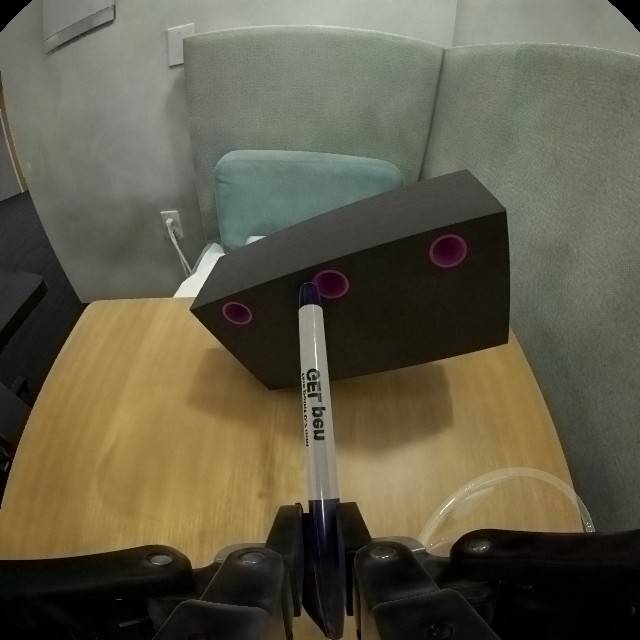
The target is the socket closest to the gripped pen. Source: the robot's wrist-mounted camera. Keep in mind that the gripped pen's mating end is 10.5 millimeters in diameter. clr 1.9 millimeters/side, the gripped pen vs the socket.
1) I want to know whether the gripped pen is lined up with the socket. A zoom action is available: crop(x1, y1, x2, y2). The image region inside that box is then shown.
crop(230, 250, 360, 380)
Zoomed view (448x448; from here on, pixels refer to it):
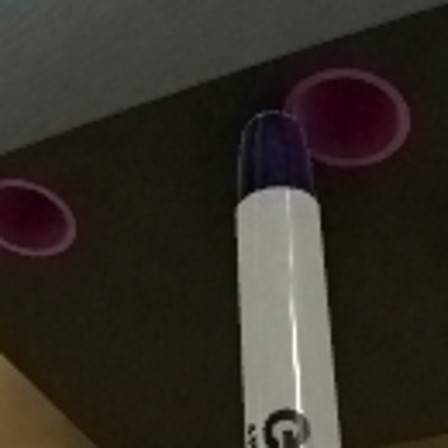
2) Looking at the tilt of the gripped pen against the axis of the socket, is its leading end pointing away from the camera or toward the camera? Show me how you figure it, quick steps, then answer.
Leading end at (272, 122)
30 mm back along its center line: (283, 320)
If it were straight, that would be at (239, 291)
The difference has a component of 28.7 px away from the camera
At about 5.5 px/mm, that's 28.7 / 5.5 = 5.2 mm
Its rear end leans asin(5.2 / 30) = 10° that way, so its leading end points toward the camera
Answer: toward
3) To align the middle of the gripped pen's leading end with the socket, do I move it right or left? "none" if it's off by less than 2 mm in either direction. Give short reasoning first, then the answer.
Leading end at (272, 122), socket at (346, 119)
Gap along the axis ≈ 1.8 mm
Pushed straight in, it lands at (273, 114)
Its miss has a component of 72.4 px left
Scale that way ≈ 7.41 px/mm
Offset = 72.4 / 7.41 = 9.8 mm
Answer: right
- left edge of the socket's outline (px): (293, 111)
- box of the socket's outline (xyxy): [293, 77, 399, 159]
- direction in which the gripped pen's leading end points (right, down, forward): [-0.07, -0.84, 0.54]
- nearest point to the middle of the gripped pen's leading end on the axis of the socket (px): (345, 128)
